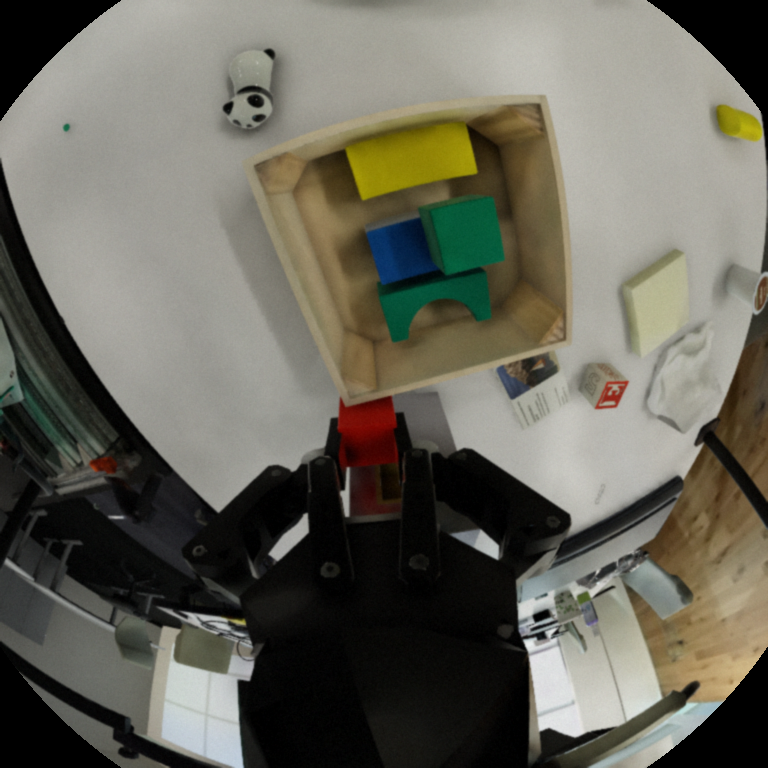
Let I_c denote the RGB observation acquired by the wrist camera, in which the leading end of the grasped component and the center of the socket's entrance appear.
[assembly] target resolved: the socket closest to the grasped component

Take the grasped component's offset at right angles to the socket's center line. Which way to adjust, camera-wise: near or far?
Near.

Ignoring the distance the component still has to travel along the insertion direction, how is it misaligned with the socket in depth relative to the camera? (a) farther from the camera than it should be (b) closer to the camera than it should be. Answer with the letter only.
a

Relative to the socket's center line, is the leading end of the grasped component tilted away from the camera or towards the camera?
Towards

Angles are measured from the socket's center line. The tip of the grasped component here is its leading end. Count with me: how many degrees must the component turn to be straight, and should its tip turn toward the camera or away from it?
5 degrees, away from the camera.

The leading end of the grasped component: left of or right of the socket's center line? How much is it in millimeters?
Left, 20 mm

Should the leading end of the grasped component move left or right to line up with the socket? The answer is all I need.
Right
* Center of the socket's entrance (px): (405, 475)
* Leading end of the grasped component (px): (370, 447)
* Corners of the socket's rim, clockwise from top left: (378, 458), (427, 453), (436, 494), (381, 500)
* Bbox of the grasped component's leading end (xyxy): [344, 429, 398, 468]
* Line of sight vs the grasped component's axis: 48°
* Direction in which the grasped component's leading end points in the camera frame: [0.05, 0.86, 0.51]
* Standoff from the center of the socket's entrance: 14 mm
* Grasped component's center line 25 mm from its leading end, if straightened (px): (366, 415)
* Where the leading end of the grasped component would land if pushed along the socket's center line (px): (372, 463)
